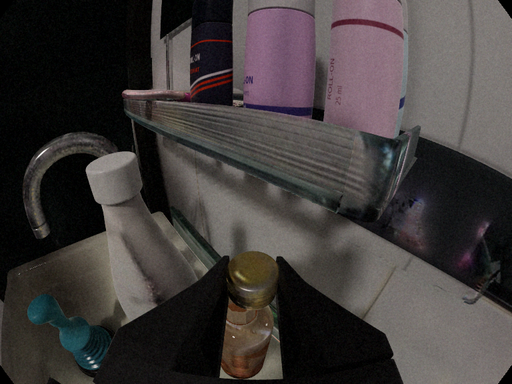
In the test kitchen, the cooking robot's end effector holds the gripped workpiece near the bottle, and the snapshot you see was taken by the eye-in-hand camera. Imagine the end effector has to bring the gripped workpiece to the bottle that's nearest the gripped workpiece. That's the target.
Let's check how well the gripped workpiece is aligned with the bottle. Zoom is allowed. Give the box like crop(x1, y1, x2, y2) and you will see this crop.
crop(200, 230, 310, 340)
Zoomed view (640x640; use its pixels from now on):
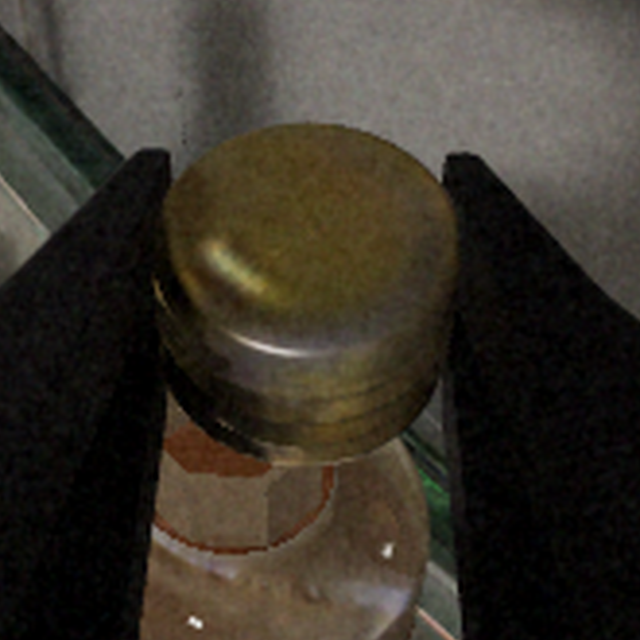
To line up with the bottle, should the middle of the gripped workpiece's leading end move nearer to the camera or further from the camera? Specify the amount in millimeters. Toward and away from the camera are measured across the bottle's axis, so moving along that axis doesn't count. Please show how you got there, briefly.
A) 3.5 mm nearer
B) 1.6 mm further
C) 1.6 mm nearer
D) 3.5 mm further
Lower end at (301, 340), bottle at (228, 406)
Gap along the axis ≈ 17.3 mm
Pushed straight on, it lands at (299, 433)
Its miss has a component of 27.9 px nearer to the camera
Scale that way ≈ 8.0 px/mm
Offset = 27.9 / 8.0 = 3.5 mm
=> D
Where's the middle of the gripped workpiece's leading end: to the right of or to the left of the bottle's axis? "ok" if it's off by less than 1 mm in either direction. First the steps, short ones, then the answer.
Lower end at (301, 340), bottle at (228, 406)
Gap along the axis ≈ 17.3 mm
Pushed straight on, it lands at (299, 433)
Its miss has a component of 70.6 px to the right
Scale that way ≈ 9.78 px/mm
Offset = 70.6 / 9.78 = 7.2 mm
=> right
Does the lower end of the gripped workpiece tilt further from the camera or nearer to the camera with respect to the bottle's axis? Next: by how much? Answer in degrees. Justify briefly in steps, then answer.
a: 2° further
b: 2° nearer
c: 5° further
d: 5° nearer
If it were straight, the gripped workpiece would be seen about 35° from end-on
It's seen about 30° from end-on
Its top leans 35 - 30 = 5° nearer to the camera, so its lower end points further from the camera
=> c
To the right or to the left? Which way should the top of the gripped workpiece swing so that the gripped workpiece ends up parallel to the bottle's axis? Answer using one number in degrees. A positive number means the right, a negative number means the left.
0
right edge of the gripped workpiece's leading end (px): (443, 335)
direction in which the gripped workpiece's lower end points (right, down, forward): [-0.04, 0.83, 0.55]
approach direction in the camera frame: [-0.03, 0.87, 0.49]
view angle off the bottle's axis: 32°
